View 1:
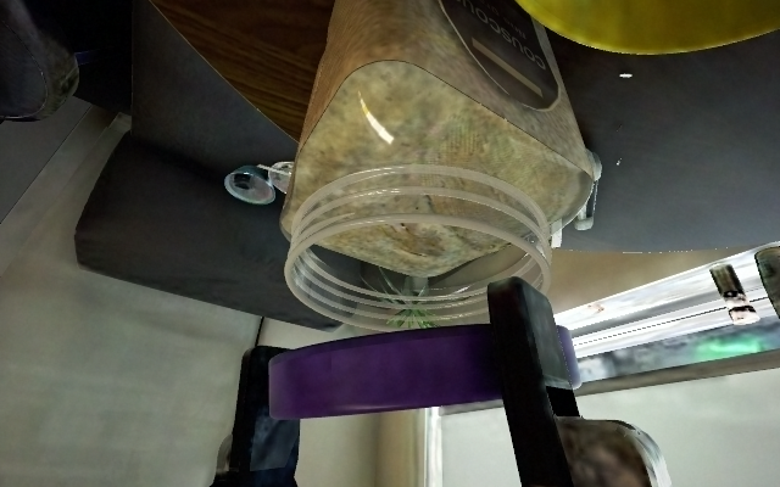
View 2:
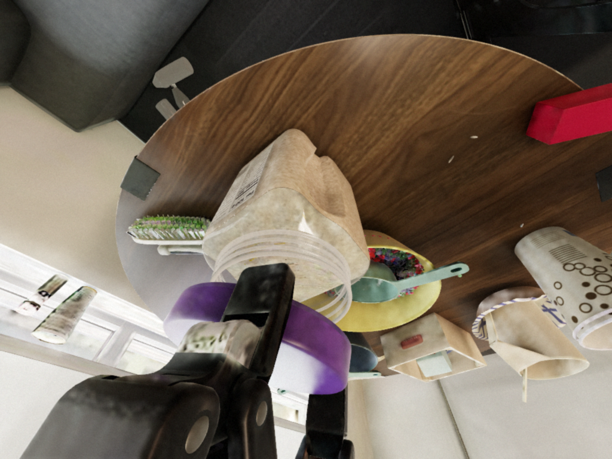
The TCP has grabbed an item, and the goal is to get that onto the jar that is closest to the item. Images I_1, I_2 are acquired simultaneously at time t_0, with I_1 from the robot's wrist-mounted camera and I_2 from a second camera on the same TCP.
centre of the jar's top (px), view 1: (414, 293)
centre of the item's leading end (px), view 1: (418, 350)
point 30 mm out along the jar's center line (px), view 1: (413, 384)
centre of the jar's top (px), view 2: (280, 303)
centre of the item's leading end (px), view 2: (263, 331)
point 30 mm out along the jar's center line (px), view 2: (274, 356)
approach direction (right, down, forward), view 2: [0.02, -0.64, 0.77]
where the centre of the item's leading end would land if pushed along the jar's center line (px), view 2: (268, 303)
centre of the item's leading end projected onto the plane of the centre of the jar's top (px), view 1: (419, 302)
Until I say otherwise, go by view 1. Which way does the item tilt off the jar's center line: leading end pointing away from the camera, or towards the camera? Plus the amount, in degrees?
10 degrees towards
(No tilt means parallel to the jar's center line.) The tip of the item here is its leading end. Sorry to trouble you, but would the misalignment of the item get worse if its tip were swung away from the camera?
No
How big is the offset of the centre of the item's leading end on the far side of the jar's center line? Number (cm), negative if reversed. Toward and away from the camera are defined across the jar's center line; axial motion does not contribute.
0.7
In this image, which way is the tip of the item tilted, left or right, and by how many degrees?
Left, 7 degrees
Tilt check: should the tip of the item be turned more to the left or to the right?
right
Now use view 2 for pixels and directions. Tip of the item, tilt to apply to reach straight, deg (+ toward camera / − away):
-6°
